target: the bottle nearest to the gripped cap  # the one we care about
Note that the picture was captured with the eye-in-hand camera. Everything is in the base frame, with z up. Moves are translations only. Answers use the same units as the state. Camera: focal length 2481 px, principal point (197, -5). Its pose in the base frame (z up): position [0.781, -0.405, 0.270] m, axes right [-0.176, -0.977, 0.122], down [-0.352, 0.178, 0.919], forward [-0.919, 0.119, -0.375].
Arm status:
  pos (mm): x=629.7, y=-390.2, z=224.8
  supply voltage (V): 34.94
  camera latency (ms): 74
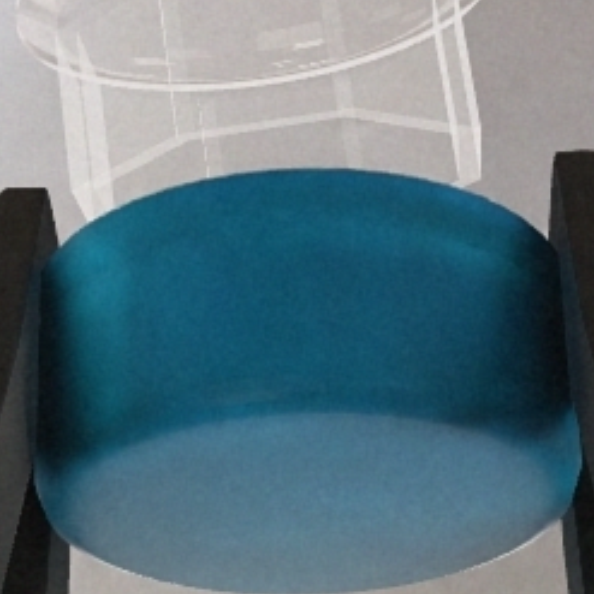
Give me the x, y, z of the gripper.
x=629.7, y=-390.2, z=224.8
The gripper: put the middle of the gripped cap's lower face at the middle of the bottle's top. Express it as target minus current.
x=0.1, y=0.2, z=-7.0
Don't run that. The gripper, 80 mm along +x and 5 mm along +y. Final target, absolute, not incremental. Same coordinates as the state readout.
x=709.7, y=-385.2, z=224.8
